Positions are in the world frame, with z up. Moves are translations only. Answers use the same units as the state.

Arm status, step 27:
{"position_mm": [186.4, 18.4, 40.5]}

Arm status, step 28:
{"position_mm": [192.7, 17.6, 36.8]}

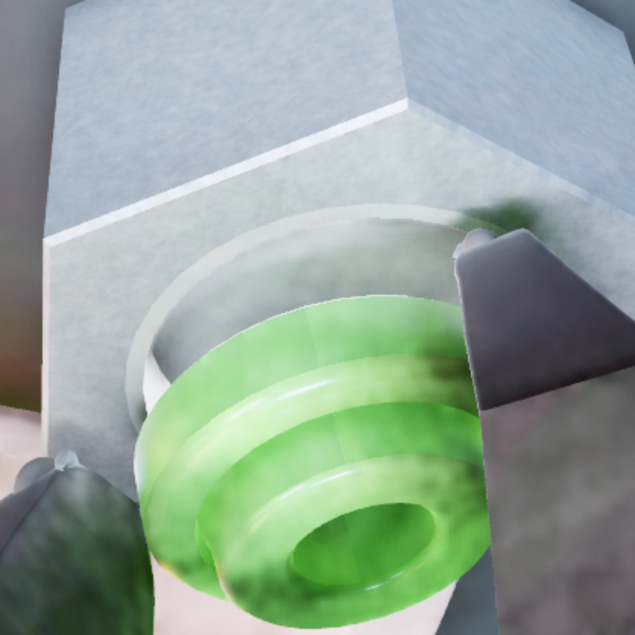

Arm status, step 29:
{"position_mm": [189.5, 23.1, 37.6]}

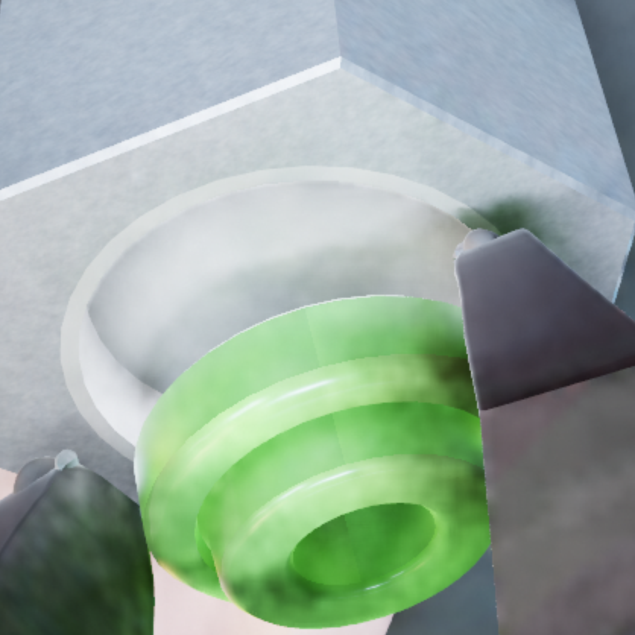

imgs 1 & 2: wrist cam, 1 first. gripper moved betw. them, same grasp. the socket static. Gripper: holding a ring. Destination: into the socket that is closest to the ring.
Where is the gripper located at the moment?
[189.5, 23.1, 37.6]

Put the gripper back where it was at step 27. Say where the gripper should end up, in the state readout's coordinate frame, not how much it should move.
[186.4, 18.4, 40.5]
